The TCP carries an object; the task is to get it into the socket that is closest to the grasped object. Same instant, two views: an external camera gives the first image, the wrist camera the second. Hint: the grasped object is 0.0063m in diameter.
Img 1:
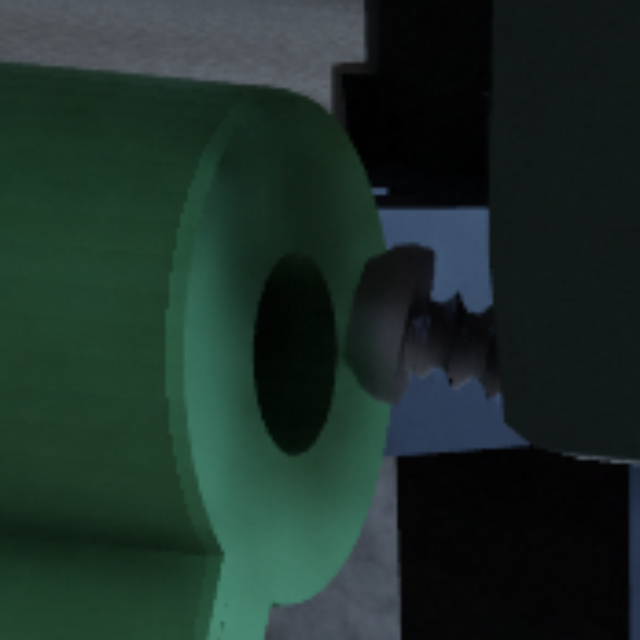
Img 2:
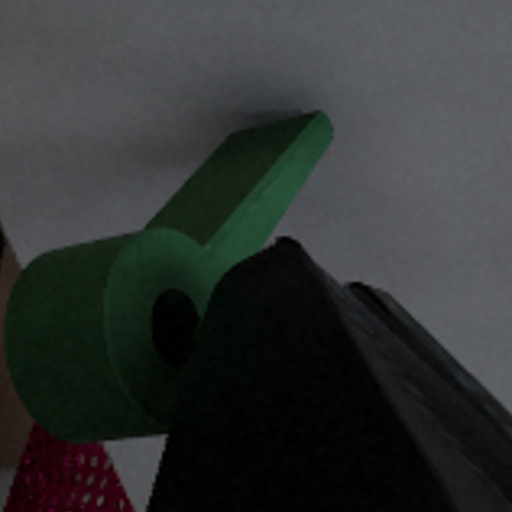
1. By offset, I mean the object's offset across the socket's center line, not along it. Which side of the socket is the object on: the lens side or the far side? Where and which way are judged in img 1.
the lens side
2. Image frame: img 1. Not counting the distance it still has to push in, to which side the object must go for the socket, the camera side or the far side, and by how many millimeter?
To the far side, 1.9 mm.
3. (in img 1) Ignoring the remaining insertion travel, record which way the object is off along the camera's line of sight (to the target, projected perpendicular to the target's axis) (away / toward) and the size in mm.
Toward, 1.9 mm
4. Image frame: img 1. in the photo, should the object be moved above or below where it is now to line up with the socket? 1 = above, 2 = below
2
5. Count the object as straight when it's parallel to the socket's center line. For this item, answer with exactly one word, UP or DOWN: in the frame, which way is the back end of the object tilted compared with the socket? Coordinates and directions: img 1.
DOWN
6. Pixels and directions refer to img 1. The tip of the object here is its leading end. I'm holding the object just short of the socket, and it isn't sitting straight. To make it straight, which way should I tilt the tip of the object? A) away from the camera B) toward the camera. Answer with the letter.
A
